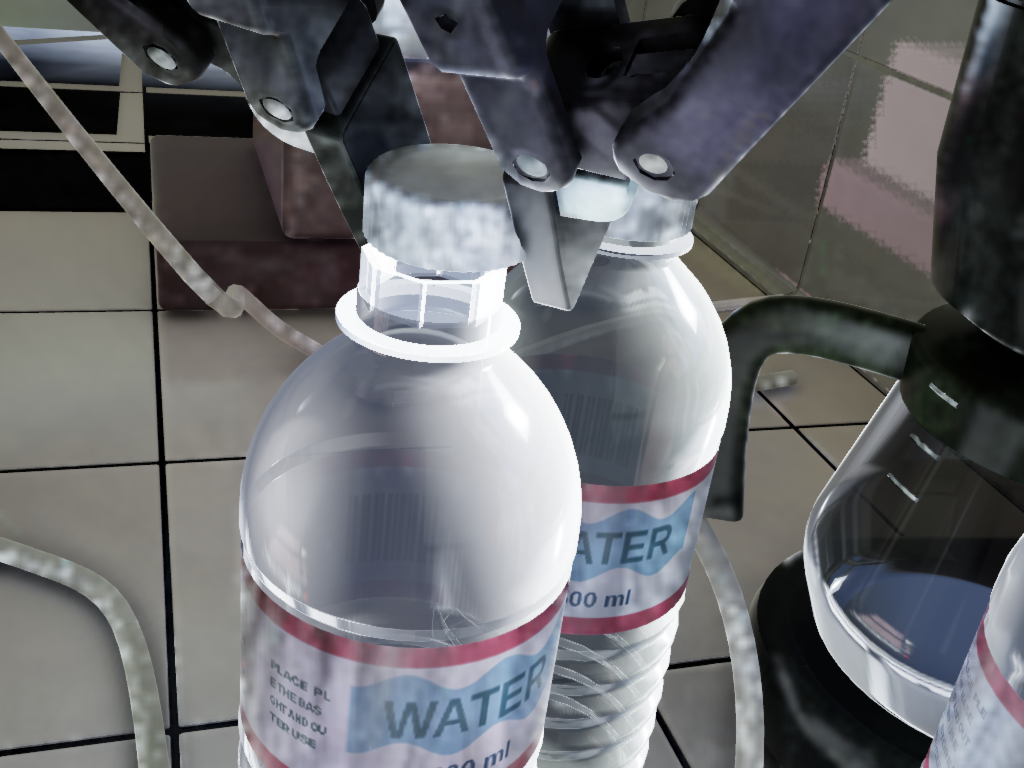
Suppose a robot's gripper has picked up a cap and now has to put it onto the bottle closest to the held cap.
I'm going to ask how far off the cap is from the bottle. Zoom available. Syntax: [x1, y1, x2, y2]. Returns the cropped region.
[260, 70, 600, 410]
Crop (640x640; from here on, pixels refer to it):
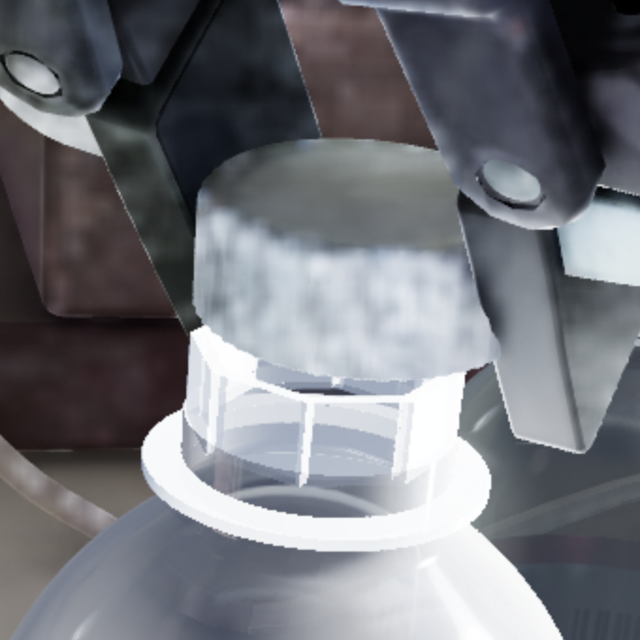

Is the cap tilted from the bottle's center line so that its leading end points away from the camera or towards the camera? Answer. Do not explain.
Away

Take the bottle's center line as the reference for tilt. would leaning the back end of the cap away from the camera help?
yes

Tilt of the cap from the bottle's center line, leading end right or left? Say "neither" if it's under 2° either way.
neither

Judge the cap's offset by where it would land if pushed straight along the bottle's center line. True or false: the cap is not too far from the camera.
False

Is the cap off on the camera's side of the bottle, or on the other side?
the other side

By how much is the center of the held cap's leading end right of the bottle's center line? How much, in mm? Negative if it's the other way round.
2.6
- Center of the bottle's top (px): (327, 351)
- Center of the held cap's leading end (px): (360, 310)
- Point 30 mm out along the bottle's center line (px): (358, 12)
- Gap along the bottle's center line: 3.1 mm
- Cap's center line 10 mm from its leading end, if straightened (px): (371, 203)
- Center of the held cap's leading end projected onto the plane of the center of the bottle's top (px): (357, 343)
